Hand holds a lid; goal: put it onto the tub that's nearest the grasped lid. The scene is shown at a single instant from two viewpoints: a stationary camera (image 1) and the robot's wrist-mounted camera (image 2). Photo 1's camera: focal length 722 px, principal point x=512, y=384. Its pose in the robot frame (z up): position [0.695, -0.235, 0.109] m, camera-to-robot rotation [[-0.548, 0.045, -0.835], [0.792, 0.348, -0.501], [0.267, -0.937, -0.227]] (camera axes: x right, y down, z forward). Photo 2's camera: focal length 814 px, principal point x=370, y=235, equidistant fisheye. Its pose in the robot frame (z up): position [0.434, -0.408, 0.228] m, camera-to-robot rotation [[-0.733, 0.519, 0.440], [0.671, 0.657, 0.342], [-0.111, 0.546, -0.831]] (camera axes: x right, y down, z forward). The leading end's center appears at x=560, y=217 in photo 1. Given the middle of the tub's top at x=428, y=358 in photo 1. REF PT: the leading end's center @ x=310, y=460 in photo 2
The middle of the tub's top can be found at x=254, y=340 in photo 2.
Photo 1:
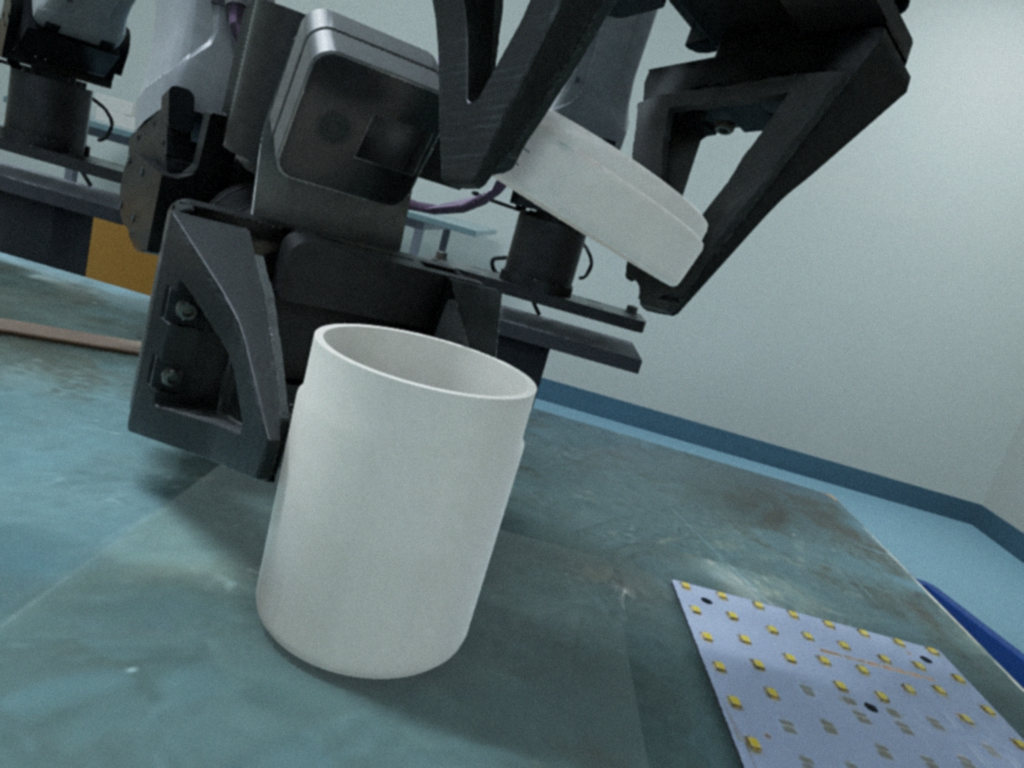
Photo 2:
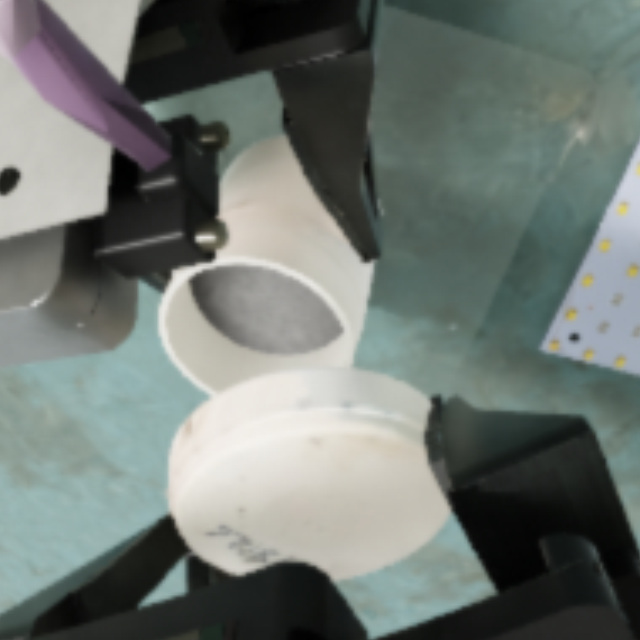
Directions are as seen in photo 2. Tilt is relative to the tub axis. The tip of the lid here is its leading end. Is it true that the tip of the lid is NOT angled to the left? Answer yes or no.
no

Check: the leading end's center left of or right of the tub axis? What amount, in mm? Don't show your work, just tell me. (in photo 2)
Right, 21 mm

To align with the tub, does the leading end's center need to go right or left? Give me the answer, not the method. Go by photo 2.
Left

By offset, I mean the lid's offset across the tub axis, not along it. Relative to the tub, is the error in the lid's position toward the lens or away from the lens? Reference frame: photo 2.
Toward the lens

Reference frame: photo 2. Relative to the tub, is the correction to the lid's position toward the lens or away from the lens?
Away from the lens
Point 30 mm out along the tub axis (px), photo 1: x=460, y=233
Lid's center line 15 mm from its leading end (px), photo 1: x=595, y=159
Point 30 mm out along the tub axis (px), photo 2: x=226, y=422
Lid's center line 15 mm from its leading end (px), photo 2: x=317, y=515
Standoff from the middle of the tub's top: 39 mm
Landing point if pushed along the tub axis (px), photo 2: x=335, y=346
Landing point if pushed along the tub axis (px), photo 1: x=514, y=376
